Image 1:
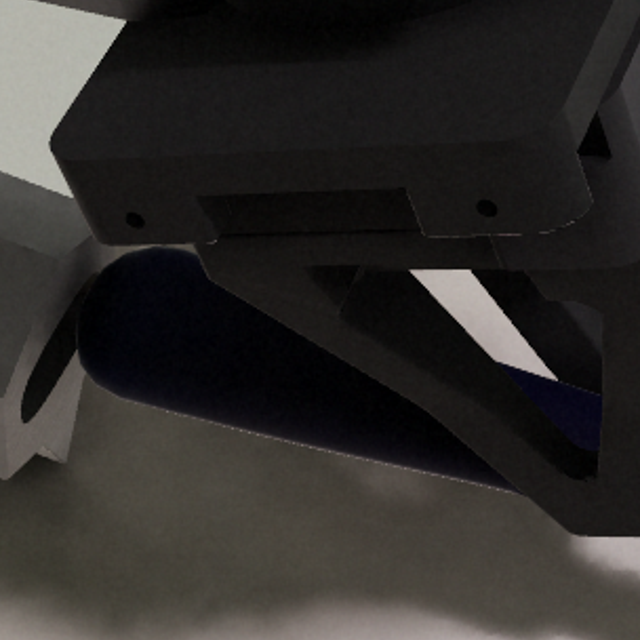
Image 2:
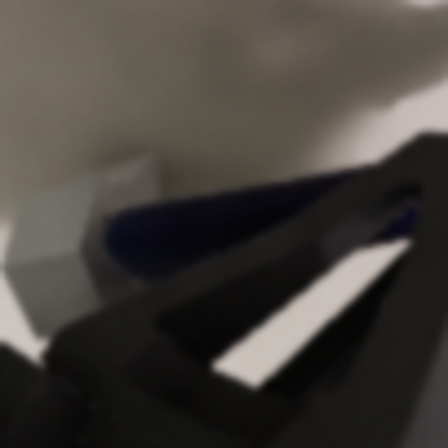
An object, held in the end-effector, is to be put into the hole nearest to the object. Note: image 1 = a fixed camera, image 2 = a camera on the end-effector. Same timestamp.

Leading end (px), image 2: (118, 254)
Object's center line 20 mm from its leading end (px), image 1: (212, 341)
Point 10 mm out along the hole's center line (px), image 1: (122, 370)
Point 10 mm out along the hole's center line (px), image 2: (166, 248)
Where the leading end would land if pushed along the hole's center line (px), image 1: (79, 301)
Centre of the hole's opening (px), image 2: (132, 254)
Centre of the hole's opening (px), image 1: (61, 346)
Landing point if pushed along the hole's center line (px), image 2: (114, 255)
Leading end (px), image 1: (86, 303)
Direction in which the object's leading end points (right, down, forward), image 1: [-0.95, -0.28, 0.15]
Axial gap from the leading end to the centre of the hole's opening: 0.0012 m
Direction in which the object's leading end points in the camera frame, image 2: [-0.78, 0.15, 0.60]
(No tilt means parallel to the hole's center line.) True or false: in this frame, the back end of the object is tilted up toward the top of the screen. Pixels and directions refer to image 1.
True
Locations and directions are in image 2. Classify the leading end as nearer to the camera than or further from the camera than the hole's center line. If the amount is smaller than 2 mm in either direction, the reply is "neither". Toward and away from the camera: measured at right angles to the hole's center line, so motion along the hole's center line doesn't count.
Nearer
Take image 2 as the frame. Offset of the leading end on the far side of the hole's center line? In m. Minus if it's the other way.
-0.0073
